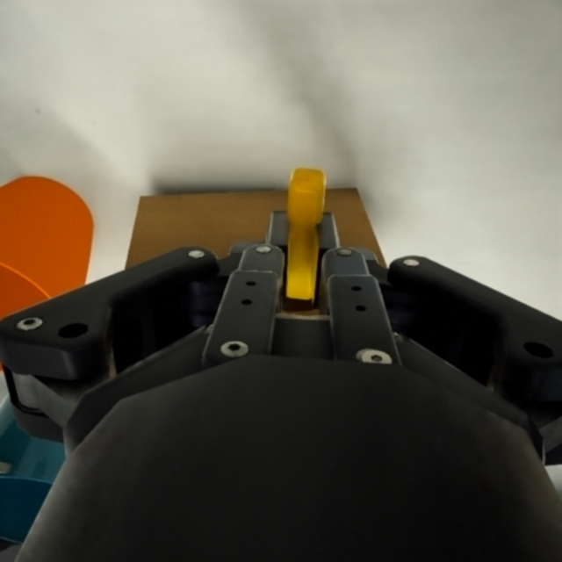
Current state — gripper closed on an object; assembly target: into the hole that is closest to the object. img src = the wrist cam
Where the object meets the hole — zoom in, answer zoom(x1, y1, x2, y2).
zoom(200, 170, 370, 340)
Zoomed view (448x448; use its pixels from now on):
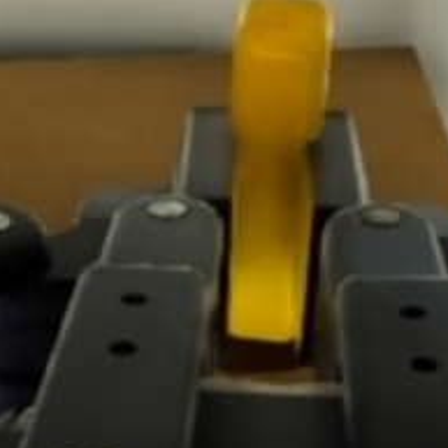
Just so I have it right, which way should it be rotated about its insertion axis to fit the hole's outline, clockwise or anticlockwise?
Anticlockwise
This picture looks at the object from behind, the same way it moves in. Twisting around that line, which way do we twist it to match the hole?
Counterclockwise.
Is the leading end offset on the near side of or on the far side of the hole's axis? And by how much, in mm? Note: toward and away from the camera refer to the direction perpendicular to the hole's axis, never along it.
far side, 2.9 mm
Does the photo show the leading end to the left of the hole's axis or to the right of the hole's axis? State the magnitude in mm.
right, 0.5 mm
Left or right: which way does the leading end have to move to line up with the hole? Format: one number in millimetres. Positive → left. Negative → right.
0.5
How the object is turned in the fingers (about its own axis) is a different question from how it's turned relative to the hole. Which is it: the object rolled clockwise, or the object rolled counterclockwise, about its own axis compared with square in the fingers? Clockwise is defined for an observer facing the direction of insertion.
clockwise
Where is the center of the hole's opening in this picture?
(258, 340)
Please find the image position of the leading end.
(263, 320)
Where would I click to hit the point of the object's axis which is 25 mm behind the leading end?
(271, 190)
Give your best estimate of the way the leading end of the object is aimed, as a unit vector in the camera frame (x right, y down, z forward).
[-0.02, 0.73, 0.68]
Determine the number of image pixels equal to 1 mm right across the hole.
6.7
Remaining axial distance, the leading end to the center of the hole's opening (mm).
1.5 mm
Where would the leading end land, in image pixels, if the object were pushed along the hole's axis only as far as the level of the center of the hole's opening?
(262, 327)
